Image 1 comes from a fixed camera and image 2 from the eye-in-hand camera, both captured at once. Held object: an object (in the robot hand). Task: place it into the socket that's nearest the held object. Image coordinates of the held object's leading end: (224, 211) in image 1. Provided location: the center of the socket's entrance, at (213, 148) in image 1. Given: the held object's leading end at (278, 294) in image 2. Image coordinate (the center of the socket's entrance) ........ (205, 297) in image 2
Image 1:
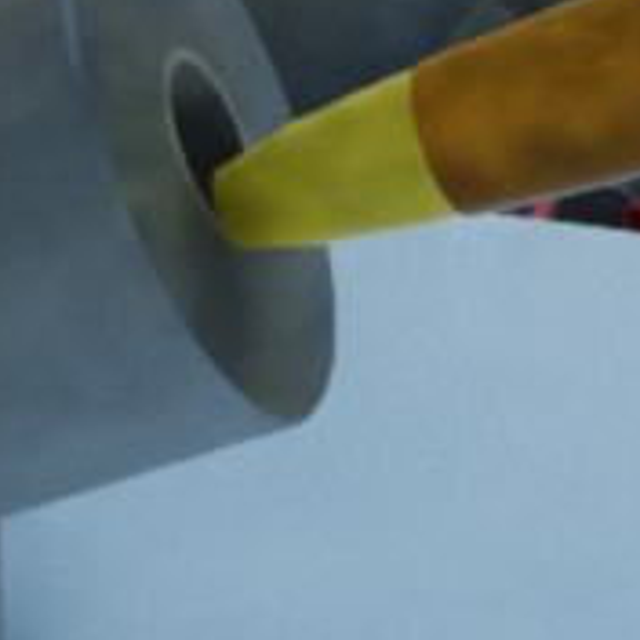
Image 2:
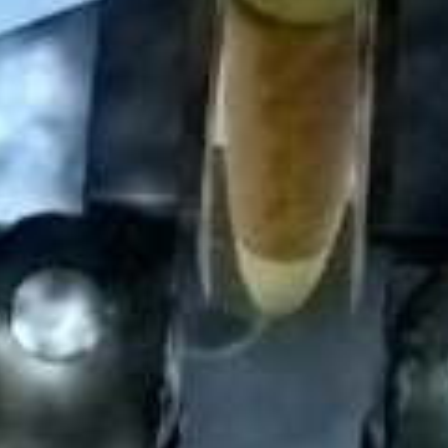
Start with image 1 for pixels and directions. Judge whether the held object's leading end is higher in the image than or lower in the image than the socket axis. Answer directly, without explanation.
Lower

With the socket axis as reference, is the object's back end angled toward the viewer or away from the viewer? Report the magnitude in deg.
Toward, 1°

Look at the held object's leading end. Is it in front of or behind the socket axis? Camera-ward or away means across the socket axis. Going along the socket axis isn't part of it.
In front

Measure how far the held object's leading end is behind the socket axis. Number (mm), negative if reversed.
-6.0
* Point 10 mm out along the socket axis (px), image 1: (356, 99)
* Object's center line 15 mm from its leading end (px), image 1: (447, 139)
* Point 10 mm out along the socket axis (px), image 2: (204, 245)
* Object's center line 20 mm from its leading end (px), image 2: (286, 185)
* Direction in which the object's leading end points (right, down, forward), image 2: [-0.03, 0.52, 0.85]
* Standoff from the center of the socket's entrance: 1.4 mm
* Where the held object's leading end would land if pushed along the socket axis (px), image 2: (278, 301)
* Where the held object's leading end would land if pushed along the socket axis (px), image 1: (204, 218)

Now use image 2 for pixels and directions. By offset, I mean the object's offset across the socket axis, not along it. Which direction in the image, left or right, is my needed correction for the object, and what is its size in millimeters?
Left, 7.2 mm

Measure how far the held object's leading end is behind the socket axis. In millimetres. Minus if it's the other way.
-0.5
